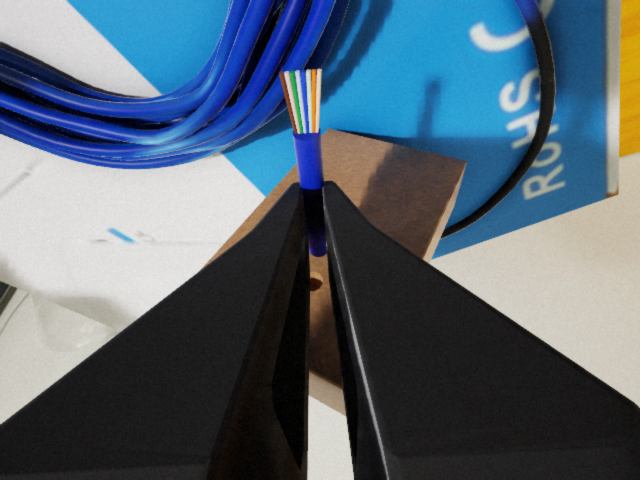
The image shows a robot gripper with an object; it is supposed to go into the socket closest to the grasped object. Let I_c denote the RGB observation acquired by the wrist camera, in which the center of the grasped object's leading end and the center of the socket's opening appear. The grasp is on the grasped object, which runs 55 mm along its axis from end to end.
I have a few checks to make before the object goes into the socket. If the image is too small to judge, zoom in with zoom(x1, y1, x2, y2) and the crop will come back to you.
zoom(220, 150, 390, 320)
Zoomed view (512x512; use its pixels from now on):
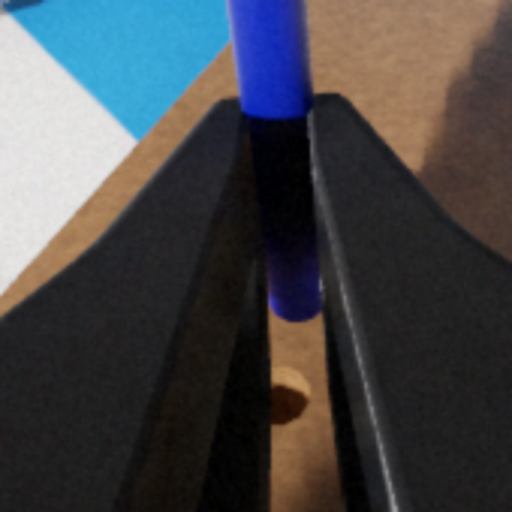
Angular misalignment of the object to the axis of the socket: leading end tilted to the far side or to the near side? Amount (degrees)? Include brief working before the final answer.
If it were straight, the object would be seen about 39° from end-on
It's seen about 36° from end-on
Its tail end leans 39 - 36 = 3° to the near side, so its leading end points to the far side
So: far side, 3 degrees
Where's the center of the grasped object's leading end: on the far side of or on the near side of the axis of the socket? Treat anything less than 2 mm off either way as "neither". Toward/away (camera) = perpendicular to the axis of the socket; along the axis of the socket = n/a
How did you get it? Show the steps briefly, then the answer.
Leading end at (298, 298), socket at (274, 395)
Gap along the axis ≈ 14.4 mm
Pushed straight in, it lands at (309, 378)
Its miss has a component of 11.2 px to the far side
Scale that way ≈ 7.43 px/mm
Offset = 11.2 / 7.43 = 1.5 mm
So: neither
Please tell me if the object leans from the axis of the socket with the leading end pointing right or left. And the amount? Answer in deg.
left, 1 degree
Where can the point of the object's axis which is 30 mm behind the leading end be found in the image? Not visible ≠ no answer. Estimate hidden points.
(274, 75)
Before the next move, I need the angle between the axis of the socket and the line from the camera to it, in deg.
34 degrees
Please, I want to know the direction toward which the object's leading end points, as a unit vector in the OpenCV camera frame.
[0.06, 0.61, 0.79]
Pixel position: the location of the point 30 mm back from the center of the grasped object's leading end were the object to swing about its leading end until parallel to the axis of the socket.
(266, 63)
